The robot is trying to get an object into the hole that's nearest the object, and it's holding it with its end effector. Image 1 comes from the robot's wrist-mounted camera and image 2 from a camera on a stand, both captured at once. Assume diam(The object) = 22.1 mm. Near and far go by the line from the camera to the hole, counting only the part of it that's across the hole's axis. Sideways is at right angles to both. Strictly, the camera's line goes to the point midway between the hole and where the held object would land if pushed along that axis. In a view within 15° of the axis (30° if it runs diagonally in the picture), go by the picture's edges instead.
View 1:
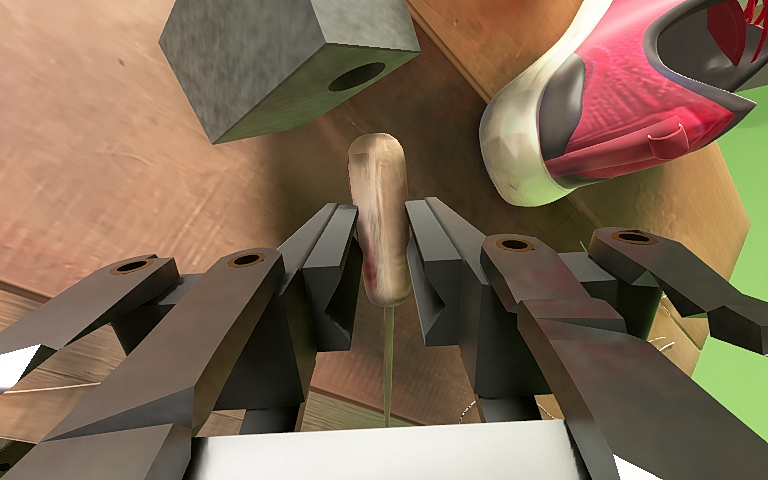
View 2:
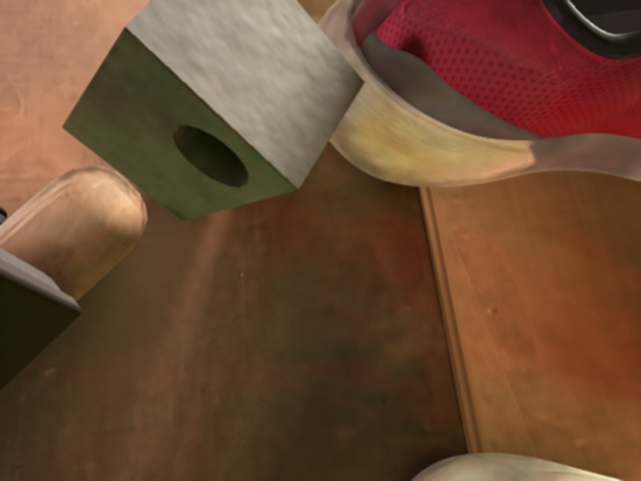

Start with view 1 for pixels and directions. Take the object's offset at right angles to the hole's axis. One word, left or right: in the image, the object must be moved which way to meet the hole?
right

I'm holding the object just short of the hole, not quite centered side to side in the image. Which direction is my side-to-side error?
Leftward.

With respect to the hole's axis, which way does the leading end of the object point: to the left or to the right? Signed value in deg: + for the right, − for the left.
15

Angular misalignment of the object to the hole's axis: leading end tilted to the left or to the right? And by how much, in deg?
Right, 15°

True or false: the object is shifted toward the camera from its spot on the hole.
True
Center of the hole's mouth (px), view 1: (356, 77)
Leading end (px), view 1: (373, 133)
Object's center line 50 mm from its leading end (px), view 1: (385, 260)
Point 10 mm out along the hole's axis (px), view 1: (366, 104)
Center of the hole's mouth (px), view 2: (210, 158)
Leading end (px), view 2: (128, 184)
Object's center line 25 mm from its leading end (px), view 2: (42, 262)
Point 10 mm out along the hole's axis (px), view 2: (190, 185)
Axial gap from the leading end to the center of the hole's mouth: 22.6 mm
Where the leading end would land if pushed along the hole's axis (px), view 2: (183, 116)
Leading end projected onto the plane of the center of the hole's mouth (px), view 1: (349, 67)

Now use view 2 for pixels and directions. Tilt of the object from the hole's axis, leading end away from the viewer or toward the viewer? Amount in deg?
Toward, 13°

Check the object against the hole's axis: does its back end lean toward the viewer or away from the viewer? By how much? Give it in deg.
Away, 13°
